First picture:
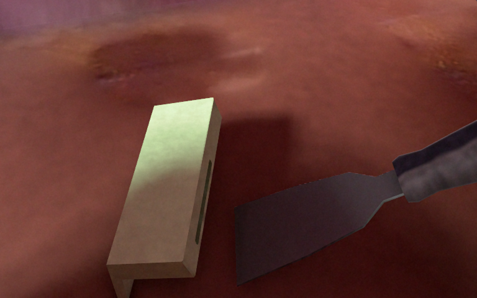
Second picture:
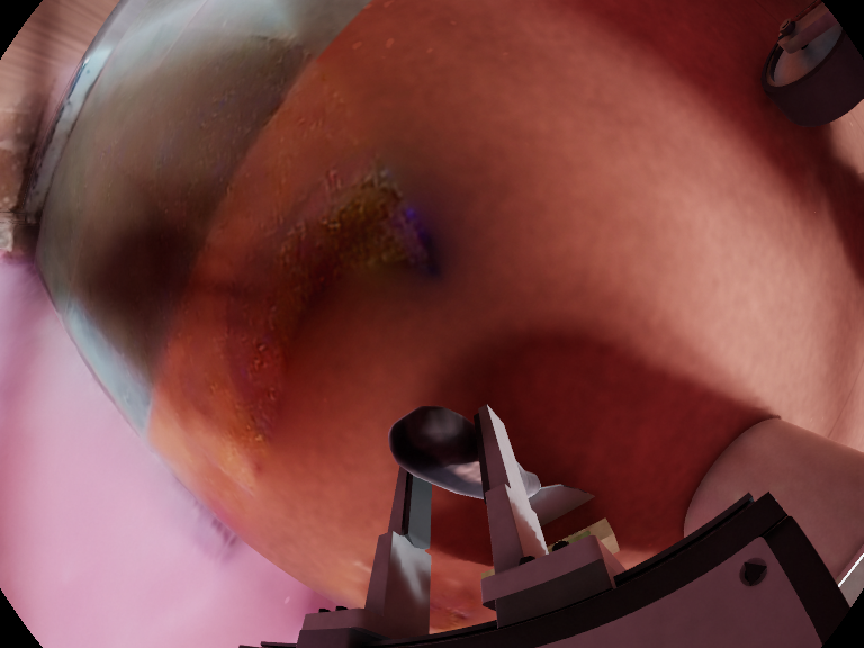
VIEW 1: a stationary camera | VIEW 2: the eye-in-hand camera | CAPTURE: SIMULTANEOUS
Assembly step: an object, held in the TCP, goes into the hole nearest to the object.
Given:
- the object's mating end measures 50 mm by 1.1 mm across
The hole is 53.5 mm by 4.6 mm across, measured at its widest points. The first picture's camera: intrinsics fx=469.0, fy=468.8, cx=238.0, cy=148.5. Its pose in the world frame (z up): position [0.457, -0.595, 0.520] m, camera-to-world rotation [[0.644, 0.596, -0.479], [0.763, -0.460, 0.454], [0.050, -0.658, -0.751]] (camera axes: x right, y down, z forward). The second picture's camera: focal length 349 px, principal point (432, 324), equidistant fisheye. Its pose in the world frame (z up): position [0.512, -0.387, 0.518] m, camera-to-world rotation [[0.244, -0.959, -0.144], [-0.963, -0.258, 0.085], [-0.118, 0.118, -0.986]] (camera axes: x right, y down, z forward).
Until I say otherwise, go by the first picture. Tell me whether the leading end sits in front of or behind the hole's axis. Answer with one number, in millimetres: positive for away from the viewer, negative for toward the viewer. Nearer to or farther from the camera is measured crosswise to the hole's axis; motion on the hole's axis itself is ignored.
+6.9

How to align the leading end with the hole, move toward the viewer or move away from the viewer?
Toward

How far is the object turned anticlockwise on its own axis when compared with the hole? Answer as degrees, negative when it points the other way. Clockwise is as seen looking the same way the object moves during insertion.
-1

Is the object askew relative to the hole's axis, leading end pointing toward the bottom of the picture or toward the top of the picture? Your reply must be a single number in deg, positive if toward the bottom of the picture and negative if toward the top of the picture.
+16

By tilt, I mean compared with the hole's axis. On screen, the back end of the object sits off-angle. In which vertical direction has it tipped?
Up

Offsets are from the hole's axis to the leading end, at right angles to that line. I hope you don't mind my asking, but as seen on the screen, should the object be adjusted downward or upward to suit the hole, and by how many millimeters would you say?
Upward, 24.8 mm

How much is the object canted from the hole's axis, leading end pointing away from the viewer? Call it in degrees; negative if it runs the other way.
+9

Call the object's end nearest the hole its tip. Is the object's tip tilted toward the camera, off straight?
No.

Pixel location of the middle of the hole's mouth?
(204, 199)

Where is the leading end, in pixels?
(235, 244)

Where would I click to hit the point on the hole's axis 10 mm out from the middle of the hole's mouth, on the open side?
(221, 198)

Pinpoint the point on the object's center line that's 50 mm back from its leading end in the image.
(320, 212)

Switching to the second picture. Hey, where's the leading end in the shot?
(567, 512)

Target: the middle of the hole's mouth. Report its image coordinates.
(559, 547)

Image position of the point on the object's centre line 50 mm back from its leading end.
(546, 502)

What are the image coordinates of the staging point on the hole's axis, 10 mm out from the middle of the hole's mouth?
(556, 542)

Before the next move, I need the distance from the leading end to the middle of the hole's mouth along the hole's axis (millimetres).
14.1 mm

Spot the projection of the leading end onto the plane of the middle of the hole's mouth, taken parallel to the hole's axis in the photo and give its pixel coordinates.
(571, 519)

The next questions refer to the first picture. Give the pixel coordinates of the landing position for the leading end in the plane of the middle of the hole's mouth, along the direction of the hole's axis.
(211, 245)

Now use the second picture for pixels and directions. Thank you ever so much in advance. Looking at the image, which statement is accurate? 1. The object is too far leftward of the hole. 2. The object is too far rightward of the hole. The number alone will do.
2

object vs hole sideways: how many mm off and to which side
15.5 mm, right
